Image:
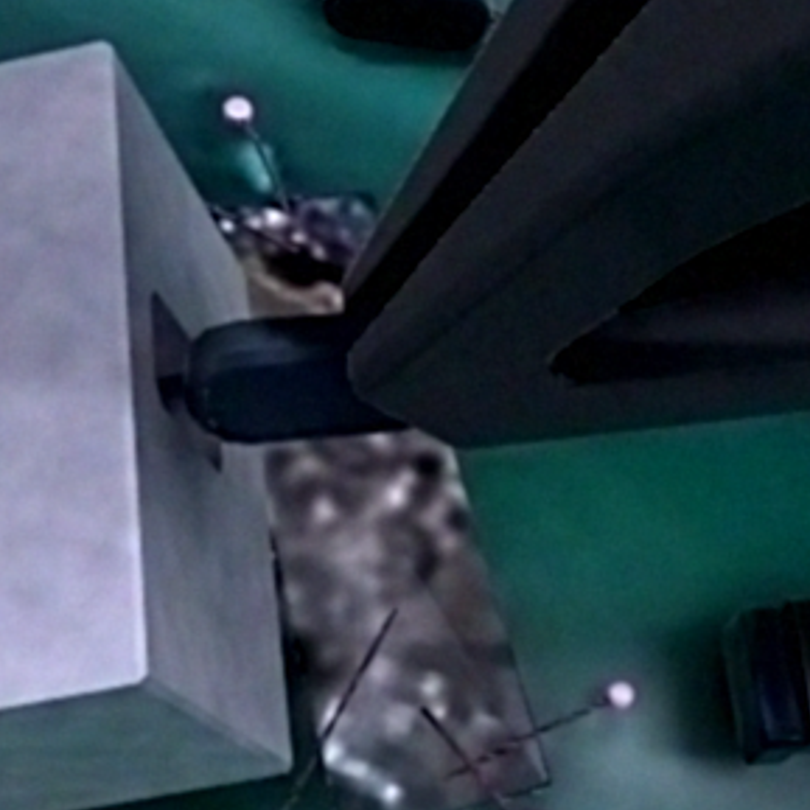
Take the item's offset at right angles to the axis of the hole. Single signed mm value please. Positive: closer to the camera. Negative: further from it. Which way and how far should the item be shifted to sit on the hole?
-2.6
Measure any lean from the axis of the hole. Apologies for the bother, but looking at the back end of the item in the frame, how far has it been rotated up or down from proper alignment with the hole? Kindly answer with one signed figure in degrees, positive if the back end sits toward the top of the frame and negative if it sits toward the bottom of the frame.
-7°
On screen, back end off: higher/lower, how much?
Lower, 7°
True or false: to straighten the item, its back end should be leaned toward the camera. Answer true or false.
true
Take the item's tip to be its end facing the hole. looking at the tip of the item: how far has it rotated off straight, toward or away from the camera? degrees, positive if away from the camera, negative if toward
-9°
